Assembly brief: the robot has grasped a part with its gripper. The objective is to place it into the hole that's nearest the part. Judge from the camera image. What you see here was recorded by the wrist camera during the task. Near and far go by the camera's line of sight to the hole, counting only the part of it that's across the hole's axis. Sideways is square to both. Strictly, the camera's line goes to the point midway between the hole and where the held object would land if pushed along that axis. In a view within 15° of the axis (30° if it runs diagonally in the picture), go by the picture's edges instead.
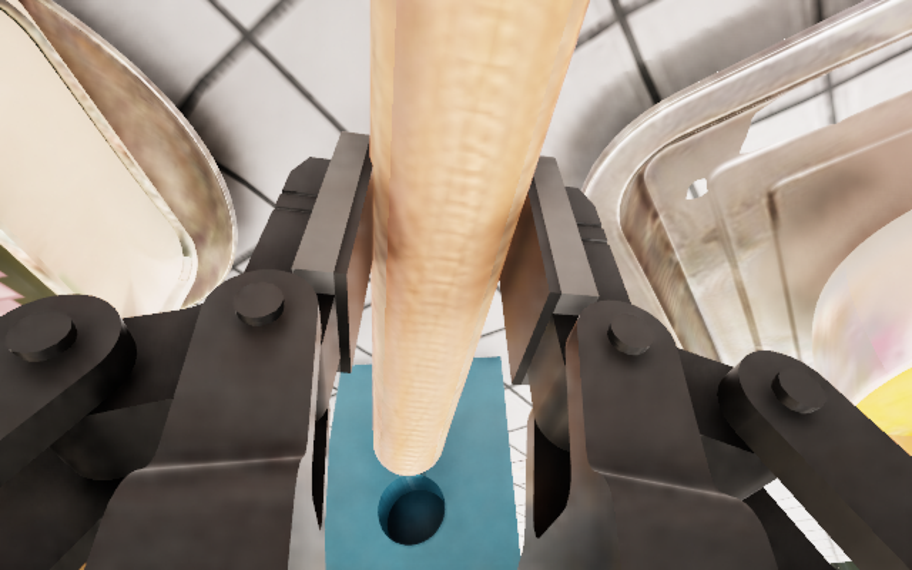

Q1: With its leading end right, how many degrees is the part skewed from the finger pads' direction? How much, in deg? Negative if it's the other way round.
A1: -0.2
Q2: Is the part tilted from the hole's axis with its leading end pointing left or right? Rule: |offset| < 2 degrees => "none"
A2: left
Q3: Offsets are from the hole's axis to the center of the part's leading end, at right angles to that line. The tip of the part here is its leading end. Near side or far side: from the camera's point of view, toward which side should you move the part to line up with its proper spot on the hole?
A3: Near side
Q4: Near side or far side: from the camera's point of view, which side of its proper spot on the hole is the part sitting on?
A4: Far side
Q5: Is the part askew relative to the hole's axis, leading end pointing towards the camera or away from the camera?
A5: away
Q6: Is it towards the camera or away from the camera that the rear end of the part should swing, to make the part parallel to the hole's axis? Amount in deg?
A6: 7.2 degrees away
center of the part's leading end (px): (408, 443)
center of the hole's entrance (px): (411, 508)
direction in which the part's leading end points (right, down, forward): [-0.14, 0.63, 0.77]
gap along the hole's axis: 26 mm
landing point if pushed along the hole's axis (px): (418, 467)
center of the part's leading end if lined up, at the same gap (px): (400, 486)
